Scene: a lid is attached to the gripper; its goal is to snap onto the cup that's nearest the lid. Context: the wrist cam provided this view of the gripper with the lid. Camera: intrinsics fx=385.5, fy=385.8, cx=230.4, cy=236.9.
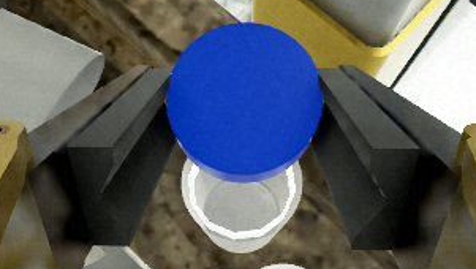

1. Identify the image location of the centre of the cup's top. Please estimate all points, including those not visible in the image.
x=241, y=183
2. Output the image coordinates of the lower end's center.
x=244, y=111
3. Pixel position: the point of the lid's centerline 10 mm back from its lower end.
x=244, y=97
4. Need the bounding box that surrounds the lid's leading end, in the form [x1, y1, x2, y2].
[171, 41, 317, 182]
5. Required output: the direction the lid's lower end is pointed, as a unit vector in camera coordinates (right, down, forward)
[0.03, 0.08, 1.00]
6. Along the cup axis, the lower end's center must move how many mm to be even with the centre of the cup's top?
23 mm
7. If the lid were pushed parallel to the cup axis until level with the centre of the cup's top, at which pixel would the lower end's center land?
x=243, y=141
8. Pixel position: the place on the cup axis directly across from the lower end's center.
x=242, y=160
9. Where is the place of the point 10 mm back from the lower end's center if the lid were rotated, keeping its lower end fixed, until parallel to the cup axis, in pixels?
x=244, y=94
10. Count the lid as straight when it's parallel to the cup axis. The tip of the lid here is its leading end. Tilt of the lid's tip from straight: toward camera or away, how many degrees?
Away, 4.5°
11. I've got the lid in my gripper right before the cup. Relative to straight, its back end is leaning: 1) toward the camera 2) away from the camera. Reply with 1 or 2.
1
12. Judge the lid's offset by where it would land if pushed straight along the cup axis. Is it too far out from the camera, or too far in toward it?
Too far out from the camera, 16 mm.
